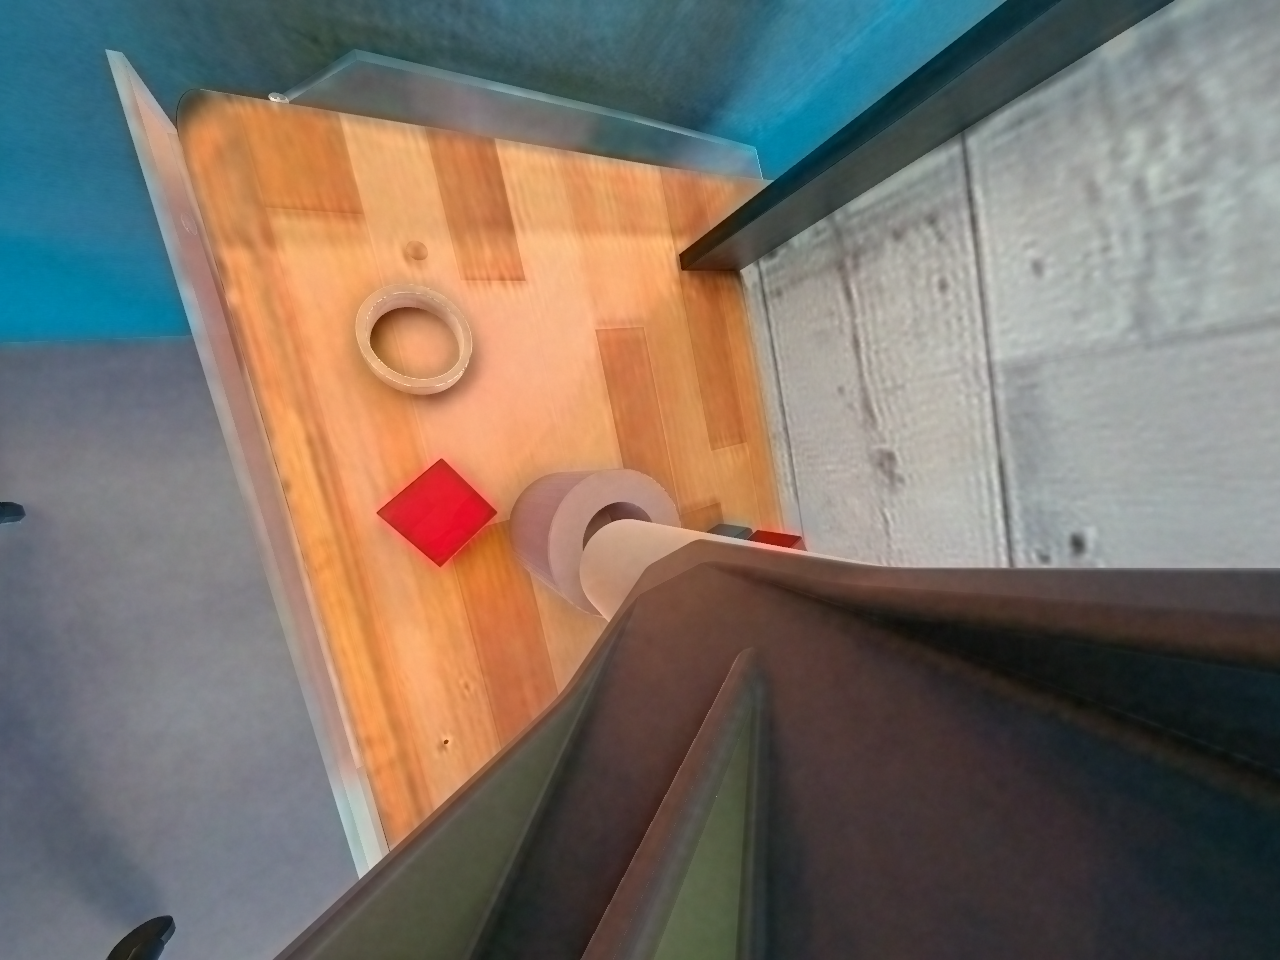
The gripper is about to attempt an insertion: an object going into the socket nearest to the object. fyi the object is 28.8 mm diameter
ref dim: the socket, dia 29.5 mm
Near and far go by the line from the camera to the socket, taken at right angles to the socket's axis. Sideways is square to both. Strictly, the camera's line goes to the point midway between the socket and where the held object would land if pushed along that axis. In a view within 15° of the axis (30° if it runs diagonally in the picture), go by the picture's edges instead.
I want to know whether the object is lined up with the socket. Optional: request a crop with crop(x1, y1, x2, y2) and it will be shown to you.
crop(450, 430, 690, 670)
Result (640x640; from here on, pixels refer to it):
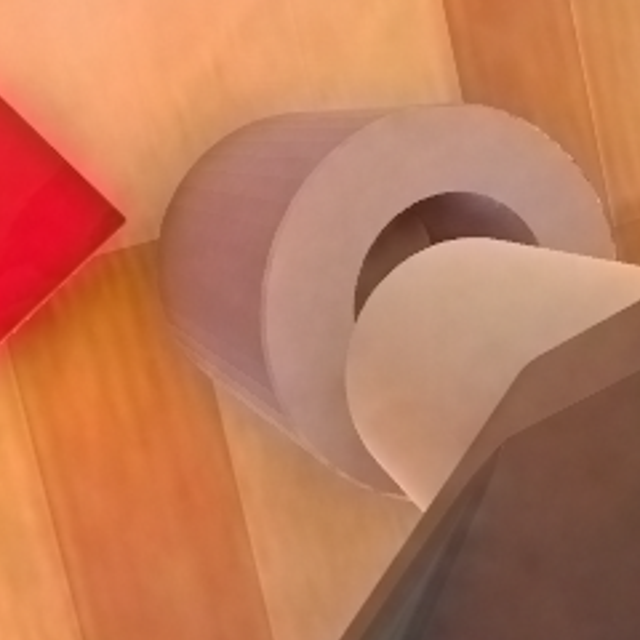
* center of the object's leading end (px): (470, 365)
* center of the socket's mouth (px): (456, 300)
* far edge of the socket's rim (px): (544, 331)
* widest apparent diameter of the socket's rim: 222 px
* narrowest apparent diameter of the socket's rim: 193 px
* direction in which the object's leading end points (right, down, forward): [-0.34, 0.03, 0.94]
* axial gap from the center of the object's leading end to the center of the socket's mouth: 22.6 mm
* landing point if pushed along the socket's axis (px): (390, 334)
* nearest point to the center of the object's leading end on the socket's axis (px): (543, 325)
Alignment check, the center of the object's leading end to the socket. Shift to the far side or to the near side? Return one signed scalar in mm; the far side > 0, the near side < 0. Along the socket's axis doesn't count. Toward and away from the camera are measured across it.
7.6
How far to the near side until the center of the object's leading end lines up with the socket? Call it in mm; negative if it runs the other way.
-7.6
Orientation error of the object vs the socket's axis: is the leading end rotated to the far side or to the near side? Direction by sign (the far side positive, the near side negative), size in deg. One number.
9
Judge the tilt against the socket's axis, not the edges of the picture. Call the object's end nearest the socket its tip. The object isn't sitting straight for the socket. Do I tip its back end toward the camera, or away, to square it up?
Away
